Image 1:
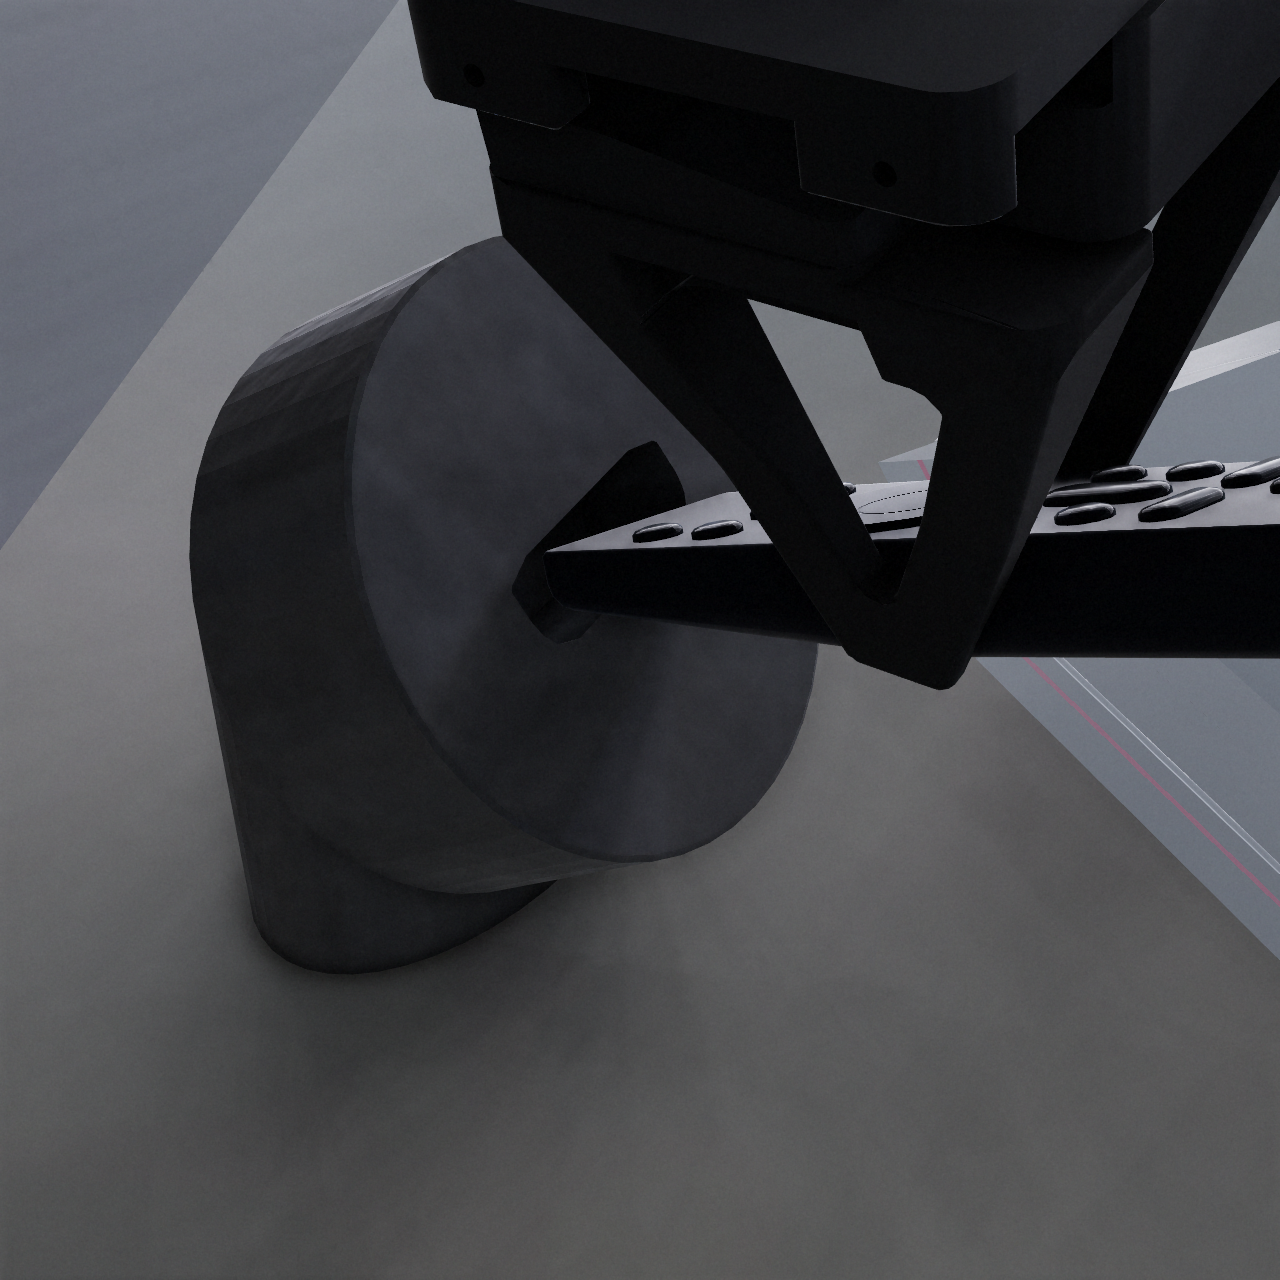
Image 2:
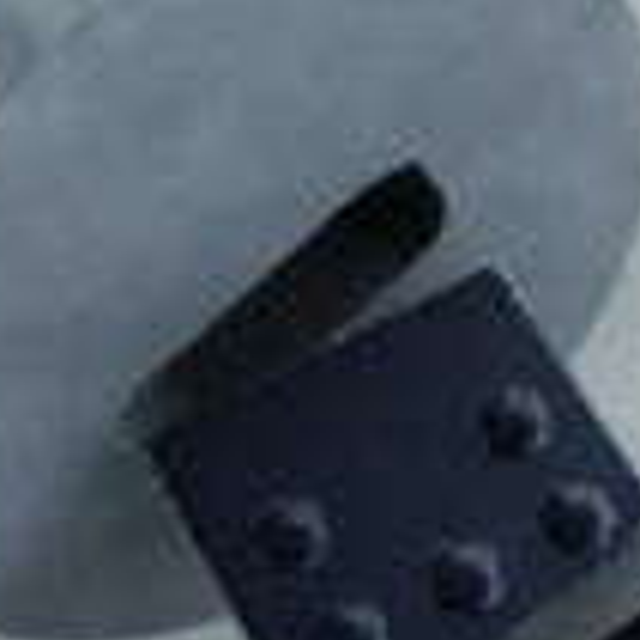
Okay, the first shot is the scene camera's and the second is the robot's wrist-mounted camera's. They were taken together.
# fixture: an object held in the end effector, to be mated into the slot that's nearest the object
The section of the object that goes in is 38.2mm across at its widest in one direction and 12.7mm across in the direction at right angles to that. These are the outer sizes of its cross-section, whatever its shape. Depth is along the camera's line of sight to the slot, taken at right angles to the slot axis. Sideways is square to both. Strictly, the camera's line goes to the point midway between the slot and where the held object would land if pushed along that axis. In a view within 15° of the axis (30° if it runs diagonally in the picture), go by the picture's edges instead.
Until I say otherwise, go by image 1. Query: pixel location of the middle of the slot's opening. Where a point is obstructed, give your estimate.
(604,542)

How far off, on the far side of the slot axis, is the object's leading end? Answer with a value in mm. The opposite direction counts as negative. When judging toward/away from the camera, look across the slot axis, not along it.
1.2

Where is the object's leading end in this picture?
(640,552)

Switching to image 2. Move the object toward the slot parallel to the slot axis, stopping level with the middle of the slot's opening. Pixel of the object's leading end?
(298,334)

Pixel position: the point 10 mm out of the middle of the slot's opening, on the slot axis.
(334,389)

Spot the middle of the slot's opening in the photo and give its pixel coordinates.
(283,321)

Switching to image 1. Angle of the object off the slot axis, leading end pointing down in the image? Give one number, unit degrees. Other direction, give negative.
-11

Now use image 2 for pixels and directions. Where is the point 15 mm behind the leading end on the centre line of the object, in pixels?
(398,492)

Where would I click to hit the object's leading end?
(322,367)

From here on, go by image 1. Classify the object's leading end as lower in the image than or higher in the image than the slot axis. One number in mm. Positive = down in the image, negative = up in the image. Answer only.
2.9

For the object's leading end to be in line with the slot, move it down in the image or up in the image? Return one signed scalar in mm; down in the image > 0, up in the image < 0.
-2.9

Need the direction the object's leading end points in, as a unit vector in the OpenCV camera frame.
[-0.70, -0.01, 0.71]

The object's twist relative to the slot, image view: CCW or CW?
CW

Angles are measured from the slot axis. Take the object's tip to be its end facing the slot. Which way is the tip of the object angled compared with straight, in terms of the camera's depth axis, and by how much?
Away from the camera, 3°

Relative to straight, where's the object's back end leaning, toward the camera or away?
It's leaning toward the camera.

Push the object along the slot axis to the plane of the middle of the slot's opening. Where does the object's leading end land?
(616,559)

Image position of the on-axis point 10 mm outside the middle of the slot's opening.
(653,526)

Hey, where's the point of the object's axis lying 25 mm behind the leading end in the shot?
(770,550)

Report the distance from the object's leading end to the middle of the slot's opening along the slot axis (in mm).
4.9
